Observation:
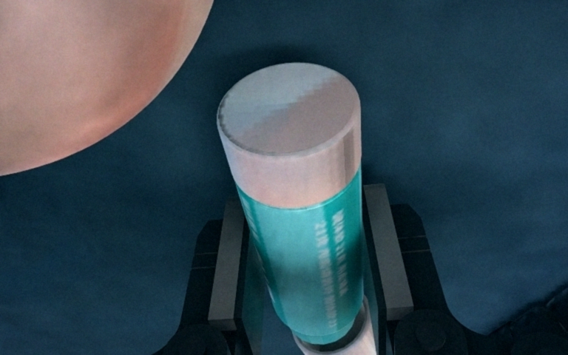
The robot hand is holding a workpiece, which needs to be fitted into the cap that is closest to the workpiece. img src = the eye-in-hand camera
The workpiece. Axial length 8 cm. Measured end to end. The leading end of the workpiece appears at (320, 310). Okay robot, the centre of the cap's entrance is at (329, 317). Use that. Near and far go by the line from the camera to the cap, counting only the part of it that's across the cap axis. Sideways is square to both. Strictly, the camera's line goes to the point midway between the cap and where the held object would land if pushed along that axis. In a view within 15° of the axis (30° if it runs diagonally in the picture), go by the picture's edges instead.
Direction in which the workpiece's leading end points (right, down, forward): [0.13, 0.65, 0.75]
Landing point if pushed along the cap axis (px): (329, 324)
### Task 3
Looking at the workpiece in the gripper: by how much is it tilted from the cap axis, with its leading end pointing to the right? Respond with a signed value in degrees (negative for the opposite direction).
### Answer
-10.9
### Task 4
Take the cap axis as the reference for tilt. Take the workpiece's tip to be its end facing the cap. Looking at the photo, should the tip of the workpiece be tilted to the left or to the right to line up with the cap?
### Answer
To the right.
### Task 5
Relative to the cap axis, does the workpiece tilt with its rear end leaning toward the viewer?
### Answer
Yes
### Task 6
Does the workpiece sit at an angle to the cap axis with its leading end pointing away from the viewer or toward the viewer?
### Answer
Away
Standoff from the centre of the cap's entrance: 8.6 mm
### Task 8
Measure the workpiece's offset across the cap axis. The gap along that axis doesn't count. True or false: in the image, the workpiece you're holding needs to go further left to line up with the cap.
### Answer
False
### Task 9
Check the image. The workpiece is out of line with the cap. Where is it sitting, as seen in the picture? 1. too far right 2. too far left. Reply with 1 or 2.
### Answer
2
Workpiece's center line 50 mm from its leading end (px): (303, 206)
